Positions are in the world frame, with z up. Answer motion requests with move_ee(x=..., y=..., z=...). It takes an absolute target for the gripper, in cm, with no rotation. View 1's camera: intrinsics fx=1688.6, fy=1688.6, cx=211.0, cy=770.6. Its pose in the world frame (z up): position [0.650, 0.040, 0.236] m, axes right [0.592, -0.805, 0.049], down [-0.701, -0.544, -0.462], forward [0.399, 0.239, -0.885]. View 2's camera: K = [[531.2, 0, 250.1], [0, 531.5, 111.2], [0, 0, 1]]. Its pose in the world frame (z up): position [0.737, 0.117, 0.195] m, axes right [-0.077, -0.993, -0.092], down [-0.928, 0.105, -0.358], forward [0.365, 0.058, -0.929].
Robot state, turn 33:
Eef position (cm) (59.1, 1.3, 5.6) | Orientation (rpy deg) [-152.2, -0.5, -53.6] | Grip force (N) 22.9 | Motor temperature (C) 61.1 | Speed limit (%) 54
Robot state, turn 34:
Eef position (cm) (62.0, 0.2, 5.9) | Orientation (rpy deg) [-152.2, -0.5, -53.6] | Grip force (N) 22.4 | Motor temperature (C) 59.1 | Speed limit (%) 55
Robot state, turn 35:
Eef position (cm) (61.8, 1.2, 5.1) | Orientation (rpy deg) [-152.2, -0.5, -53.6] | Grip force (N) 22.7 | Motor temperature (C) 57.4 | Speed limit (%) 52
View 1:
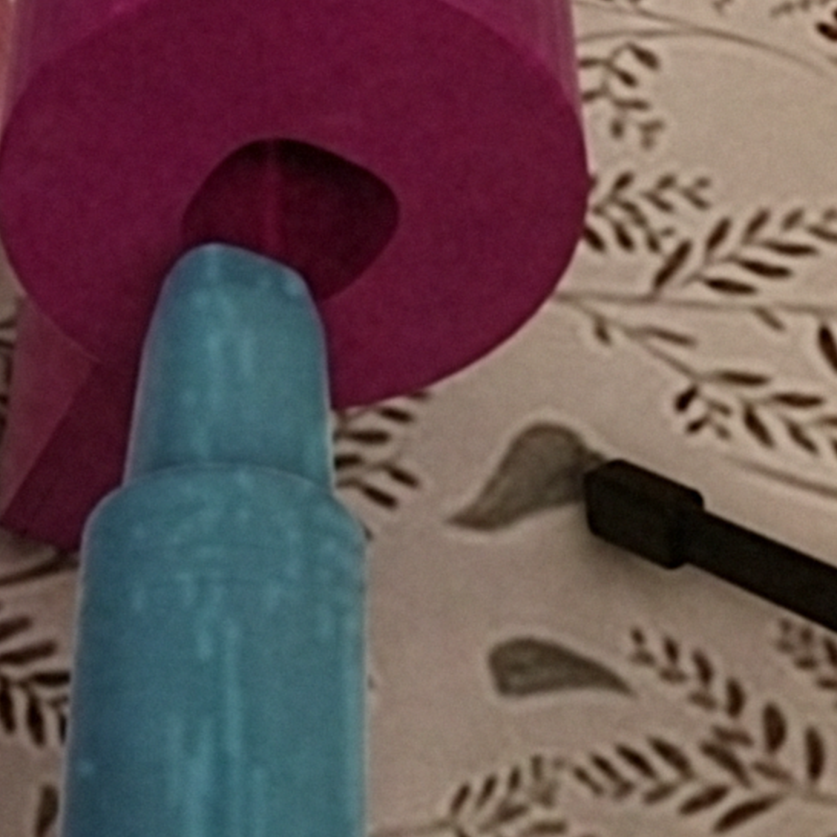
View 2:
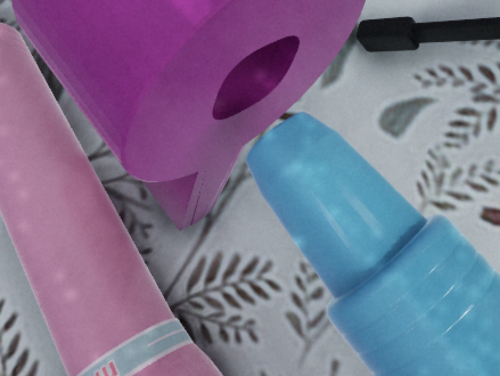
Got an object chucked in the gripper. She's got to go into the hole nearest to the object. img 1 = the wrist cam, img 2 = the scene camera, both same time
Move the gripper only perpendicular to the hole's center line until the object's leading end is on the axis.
move_ee(x=62.2, y=0.6, z=4.6)
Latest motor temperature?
57.4 C
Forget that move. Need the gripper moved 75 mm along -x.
move_ee(x=54.3, y=1.2, z=5.1)
